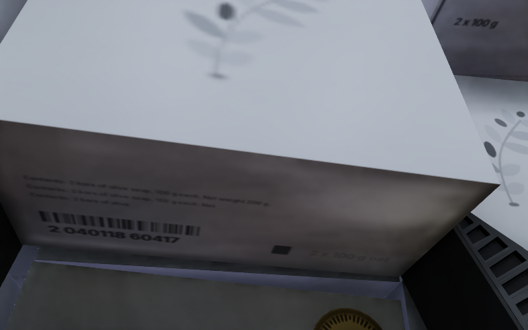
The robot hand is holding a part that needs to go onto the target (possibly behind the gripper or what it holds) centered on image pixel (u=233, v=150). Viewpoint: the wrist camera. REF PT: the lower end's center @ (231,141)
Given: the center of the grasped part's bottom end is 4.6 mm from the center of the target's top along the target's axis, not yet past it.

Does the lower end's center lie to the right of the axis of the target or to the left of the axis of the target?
Left

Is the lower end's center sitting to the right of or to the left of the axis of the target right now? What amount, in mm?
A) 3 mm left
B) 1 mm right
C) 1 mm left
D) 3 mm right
C

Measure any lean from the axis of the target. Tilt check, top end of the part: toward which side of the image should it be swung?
Left

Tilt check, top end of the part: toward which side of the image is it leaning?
Right

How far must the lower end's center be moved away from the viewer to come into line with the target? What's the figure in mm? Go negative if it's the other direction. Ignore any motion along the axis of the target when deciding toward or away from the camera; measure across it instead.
0

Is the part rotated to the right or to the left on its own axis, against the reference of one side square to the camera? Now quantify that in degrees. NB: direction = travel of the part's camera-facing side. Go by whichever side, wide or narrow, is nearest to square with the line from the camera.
7° right

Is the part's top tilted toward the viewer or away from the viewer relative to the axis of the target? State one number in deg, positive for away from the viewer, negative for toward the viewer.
1

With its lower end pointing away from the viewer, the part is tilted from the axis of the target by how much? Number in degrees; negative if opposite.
-1

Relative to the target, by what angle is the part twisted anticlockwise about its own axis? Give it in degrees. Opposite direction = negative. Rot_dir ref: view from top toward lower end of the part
0
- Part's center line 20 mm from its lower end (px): (240,97)
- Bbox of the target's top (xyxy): [32, 51, 401, 283]
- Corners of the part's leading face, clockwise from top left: (102,36), (357,78), (400,277), (21,244)
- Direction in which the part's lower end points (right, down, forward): [-0.20, 0.61, 0.77]
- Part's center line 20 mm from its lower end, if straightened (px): (236,97)
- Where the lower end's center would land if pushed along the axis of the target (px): (230,149)
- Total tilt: 4°
